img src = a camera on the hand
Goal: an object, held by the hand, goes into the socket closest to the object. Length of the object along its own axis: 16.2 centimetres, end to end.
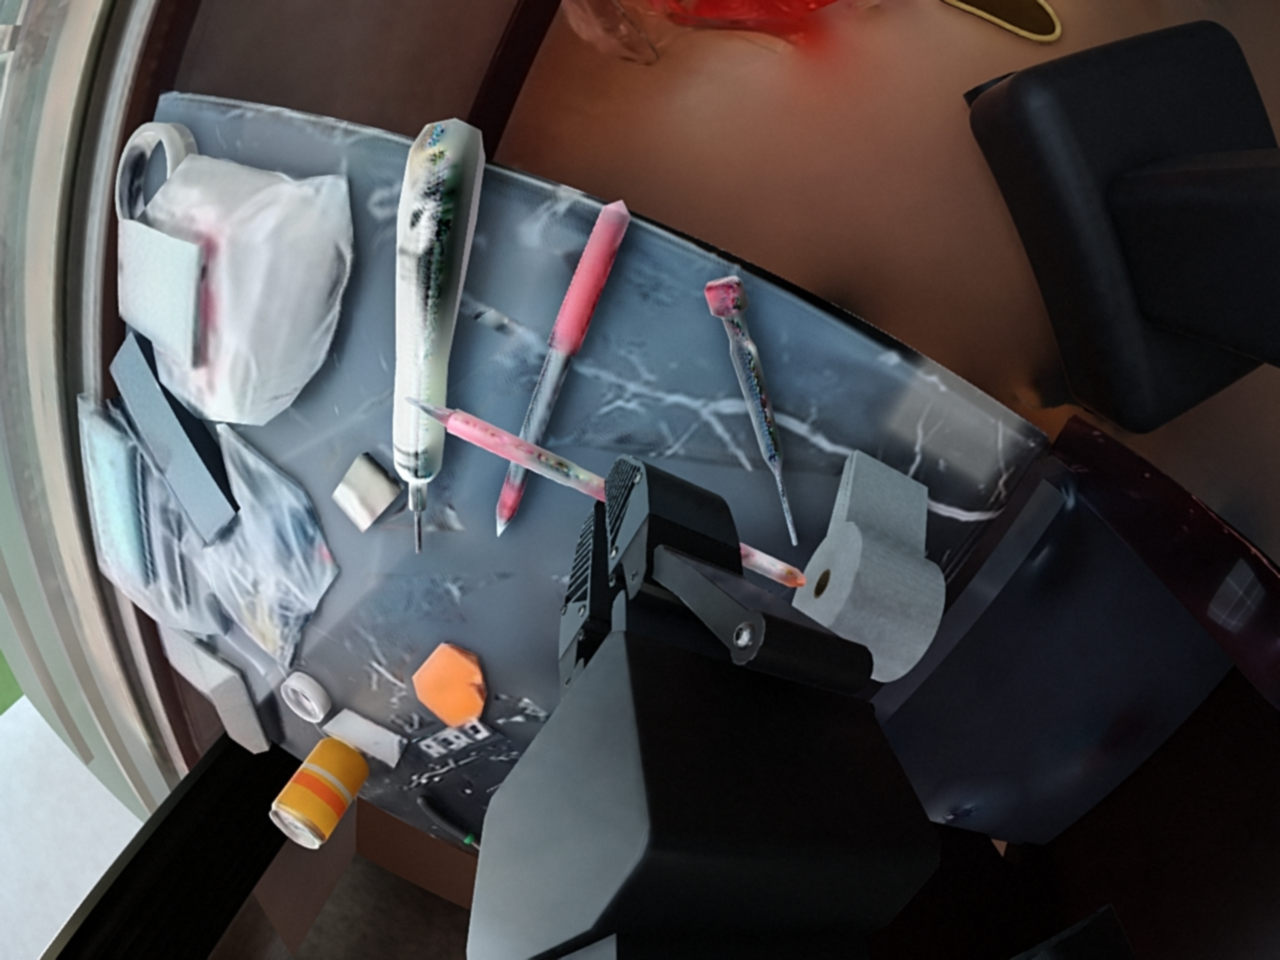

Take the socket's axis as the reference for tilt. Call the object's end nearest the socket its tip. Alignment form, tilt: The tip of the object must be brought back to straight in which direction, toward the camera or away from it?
The tip must be brought back 9.9° toward the camera.

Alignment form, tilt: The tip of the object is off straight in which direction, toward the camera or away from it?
The tip is off straight by 9.9° away from the camera.

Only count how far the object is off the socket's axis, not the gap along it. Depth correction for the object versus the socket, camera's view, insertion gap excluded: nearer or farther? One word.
nearer

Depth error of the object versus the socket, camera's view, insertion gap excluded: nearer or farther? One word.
farther

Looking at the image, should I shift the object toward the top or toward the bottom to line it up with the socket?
Shift it toward the top of the image.

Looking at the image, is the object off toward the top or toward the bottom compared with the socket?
It's off toward the bottom of the image.
